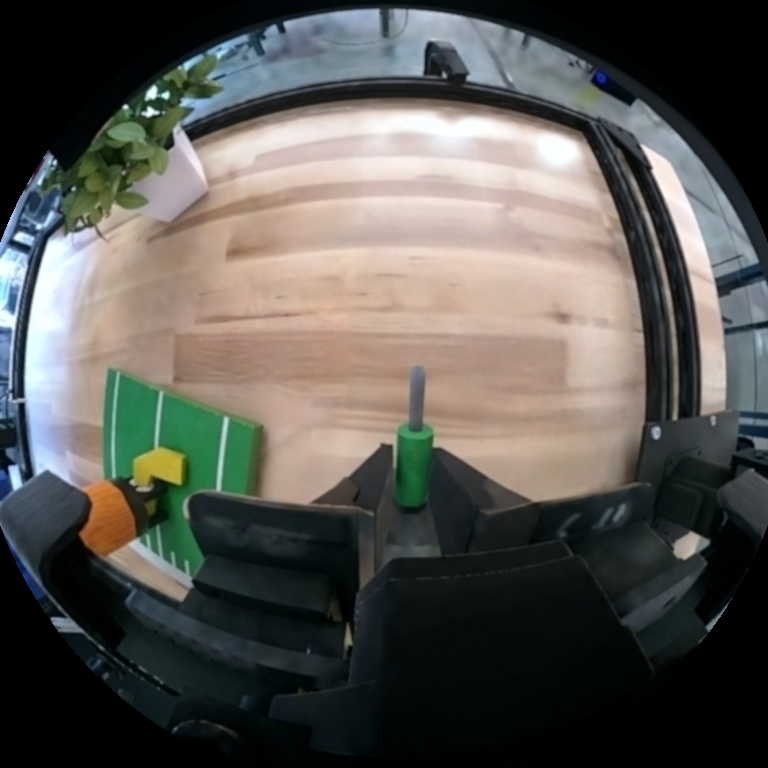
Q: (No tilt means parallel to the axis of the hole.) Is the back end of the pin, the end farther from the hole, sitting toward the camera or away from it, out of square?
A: Away from it

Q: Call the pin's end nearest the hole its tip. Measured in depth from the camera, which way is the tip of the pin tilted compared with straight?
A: Toward the camera

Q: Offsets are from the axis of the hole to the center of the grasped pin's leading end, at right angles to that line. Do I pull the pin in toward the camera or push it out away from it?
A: Push it out away from the camera, 3 mm.
